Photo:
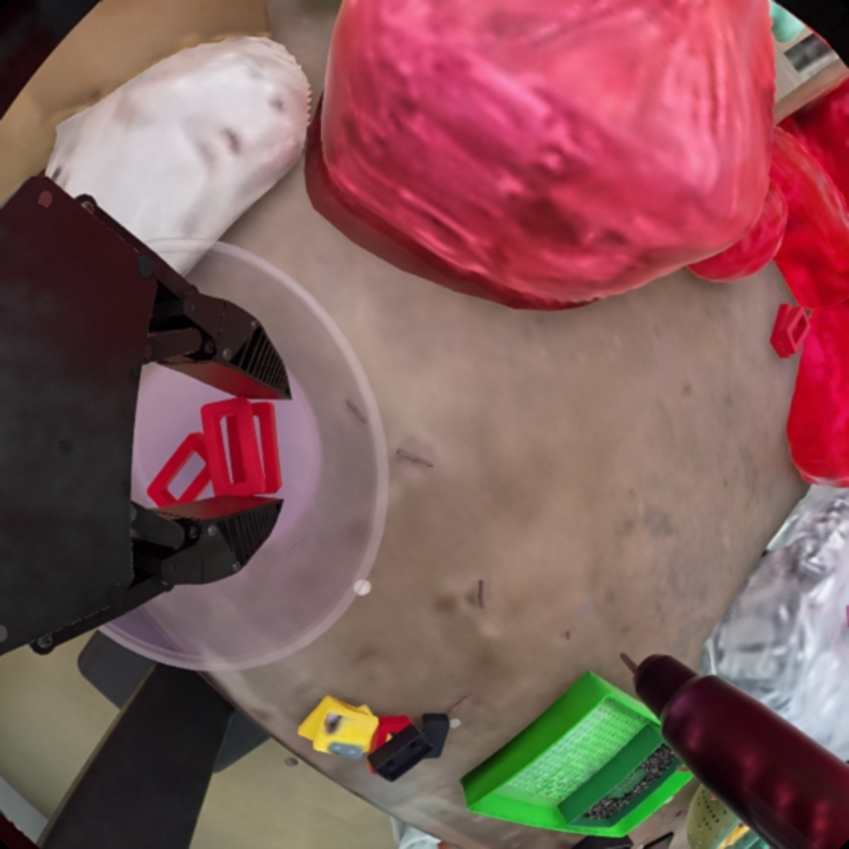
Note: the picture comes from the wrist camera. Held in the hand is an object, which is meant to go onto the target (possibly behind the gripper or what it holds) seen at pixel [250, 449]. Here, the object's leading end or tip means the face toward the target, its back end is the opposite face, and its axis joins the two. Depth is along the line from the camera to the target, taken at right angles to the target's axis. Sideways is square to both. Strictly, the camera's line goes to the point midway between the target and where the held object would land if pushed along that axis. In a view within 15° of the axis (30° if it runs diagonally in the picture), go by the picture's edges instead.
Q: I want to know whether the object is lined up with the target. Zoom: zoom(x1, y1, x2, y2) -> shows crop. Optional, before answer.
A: zoom(130, 360, 290, 520)
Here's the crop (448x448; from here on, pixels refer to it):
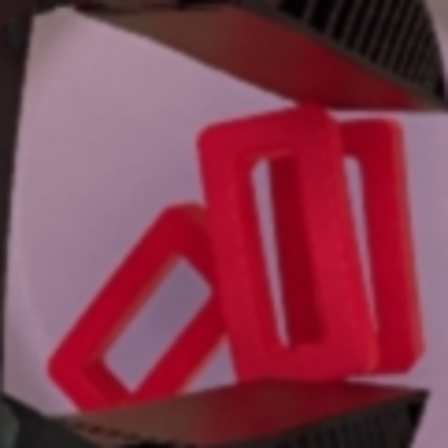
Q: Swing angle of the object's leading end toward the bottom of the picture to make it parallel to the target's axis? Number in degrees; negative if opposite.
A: -7
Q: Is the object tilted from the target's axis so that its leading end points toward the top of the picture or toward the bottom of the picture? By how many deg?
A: down, 7 degrees
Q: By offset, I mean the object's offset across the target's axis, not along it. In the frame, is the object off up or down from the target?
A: up
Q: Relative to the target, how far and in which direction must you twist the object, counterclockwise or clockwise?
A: Twist it 7° clockwise.
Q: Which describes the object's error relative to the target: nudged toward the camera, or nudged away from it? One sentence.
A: It's nudged away from the camera.
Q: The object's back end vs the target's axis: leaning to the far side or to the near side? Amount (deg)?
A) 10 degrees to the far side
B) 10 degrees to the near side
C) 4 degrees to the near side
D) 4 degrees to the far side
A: C
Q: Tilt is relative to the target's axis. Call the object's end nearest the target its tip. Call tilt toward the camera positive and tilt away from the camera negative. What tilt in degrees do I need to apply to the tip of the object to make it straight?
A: +4°
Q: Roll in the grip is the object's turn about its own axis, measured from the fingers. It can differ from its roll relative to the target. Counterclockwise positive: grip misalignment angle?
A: +15°
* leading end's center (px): [295, 250]
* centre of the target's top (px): [337, 251]
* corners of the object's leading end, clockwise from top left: [214, 135], [338, 108], [384, 369], [257, 392]
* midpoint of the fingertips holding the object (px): [378, 247]
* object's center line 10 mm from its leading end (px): [278, 249]
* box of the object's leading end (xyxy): [214, 108, 384, 392]
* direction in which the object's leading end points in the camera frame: [-0.17, 0.08, 0.98]
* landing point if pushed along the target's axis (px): [301, 248]
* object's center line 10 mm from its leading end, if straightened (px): [277, 258]
